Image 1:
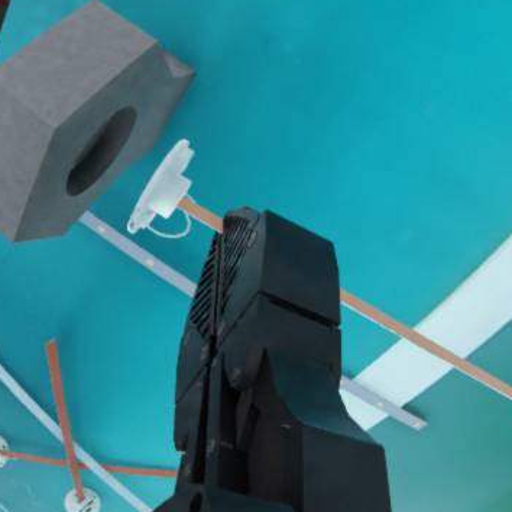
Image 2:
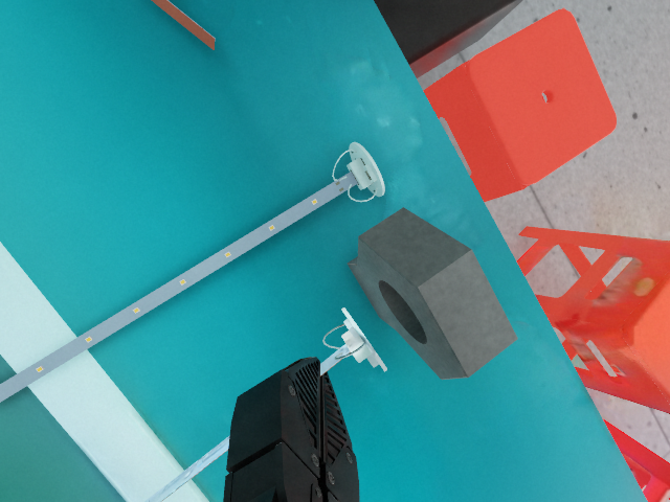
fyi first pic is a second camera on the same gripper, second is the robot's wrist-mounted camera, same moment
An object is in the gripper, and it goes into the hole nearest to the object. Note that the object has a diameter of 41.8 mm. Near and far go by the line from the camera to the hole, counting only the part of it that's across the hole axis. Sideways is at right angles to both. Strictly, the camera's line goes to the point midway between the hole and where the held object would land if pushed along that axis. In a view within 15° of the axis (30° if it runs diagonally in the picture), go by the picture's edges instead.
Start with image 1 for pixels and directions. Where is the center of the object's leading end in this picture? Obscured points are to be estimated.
[155, 184]
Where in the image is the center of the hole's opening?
[102, 152]
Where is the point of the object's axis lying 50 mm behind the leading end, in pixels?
[265, 251]
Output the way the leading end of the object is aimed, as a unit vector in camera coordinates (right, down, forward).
[-0.85, -0.52, -0.04]
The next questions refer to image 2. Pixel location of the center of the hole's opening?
[401, 311]
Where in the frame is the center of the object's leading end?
[365, 337]
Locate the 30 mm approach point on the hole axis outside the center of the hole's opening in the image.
[358, 342]
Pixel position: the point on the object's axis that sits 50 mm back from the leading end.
[293, 390]
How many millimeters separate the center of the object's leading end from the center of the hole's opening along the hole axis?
25.1 mm
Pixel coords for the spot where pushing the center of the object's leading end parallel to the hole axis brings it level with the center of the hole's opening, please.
[400, 312]
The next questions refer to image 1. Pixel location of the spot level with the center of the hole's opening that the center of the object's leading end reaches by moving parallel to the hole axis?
[107, 147]
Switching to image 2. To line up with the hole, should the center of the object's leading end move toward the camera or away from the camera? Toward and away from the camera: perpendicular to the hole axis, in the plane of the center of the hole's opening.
Toward
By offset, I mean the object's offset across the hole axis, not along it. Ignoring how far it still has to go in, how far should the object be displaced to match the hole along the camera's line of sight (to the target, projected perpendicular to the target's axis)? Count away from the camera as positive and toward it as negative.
-2.9 mm
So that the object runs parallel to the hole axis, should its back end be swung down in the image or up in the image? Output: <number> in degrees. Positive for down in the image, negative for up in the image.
-1
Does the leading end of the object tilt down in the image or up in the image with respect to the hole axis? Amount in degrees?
Up, 1°
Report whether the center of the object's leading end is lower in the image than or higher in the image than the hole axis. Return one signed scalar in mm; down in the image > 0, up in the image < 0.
0.1
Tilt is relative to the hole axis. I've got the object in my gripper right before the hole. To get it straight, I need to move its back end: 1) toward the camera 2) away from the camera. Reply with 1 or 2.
1
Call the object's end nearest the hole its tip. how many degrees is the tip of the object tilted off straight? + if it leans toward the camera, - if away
+6°
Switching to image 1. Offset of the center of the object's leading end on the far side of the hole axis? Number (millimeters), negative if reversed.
1.5
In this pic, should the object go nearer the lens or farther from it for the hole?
Nearer
